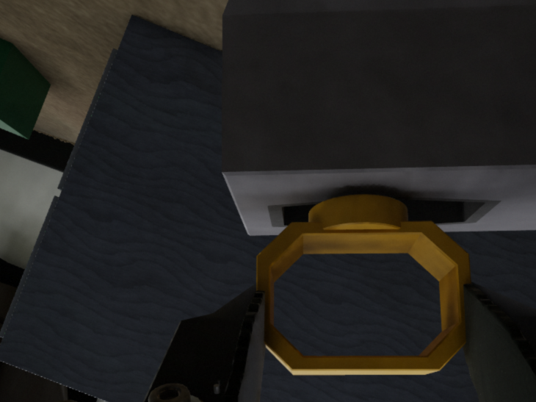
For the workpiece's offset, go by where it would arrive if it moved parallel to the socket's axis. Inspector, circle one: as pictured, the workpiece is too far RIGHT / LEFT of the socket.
Left
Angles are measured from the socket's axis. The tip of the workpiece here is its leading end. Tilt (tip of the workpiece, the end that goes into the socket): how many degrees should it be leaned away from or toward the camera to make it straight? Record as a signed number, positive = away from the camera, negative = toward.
-4.2°
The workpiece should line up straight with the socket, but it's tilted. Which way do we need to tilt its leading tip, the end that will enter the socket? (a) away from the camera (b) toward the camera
b
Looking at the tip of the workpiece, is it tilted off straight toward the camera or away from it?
Away
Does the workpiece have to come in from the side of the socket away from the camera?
No
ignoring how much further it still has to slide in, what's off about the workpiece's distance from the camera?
it's too close
